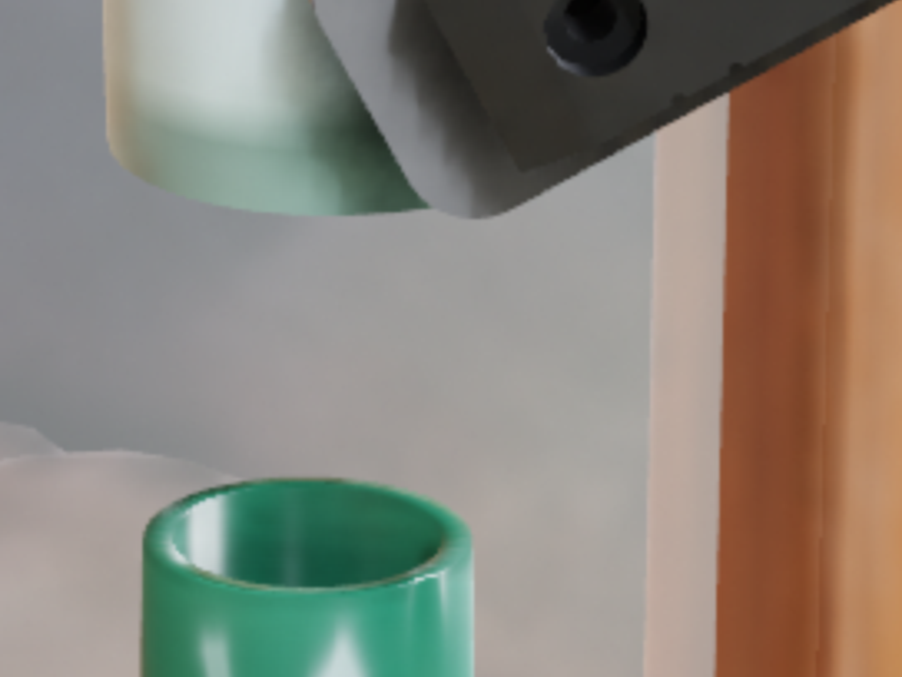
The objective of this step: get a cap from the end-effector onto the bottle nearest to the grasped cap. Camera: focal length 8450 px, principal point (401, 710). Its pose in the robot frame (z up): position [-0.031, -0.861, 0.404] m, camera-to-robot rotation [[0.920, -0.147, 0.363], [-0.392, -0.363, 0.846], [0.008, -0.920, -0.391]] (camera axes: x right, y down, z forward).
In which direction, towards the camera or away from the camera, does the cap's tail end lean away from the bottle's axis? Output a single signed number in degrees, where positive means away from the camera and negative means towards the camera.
-1
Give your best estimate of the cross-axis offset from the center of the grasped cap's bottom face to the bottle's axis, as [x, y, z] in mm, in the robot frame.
[-2.3, 0.3, 0.0]
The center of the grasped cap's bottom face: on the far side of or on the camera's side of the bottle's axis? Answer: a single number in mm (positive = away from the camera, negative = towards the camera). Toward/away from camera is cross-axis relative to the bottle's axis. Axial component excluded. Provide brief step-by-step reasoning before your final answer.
Lower end at (343, 131), bottle at (307, 536)
Gap along the axis ≈ 28.4 mm
Pushed straight on, it lands at (341, 533)
Its miss has a component of 3.2 px away from the camera
Scale that way ≈ 5.58 px/mm
Offset = 3.2 / 5.58 = 0.6 mm
=> 0.6
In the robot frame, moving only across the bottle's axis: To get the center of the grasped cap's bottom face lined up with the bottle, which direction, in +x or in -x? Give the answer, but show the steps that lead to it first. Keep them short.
Move right ≈ -2.3 mm, along [0.92, -0.39, 0.00]
Move away from the camera ≈ -0.6 mm, along [0.39, 0.92, 0.00]
x: -2.3 × 0.92 + -0.6 × 0.39 = -2.4 mm
=> -x
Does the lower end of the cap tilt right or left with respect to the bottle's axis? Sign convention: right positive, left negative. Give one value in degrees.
1
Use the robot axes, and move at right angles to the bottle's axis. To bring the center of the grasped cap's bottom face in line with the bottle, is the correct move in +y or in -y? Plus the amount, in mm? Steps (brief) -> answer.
Move right ≈ -2.3 mm, along [0.92, -0.39, 0.00]
Move away from the camera ≈ -0.6 mm, along [0.39, 0.92, 0.00]
y: -2.3 × -0.39 + -0.6 × 0.92 = 0.3 mm
=> 0.3 mm +y
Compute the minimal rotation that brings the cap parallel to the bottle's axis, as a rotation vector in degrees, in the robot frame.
[-1, 2, 0]
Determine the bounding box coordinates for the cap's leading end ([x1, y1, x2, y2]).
[108, 50, 579, 215]
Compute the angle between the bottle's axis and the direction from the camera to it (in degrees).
68
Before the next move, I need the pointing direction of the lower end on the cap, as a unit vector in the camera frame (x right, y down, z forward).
[0.02, 0.91, 0.41]
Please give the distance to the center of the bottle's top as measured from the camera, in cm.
56.4 cm
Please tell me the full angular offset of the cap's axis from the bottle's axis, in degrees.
2
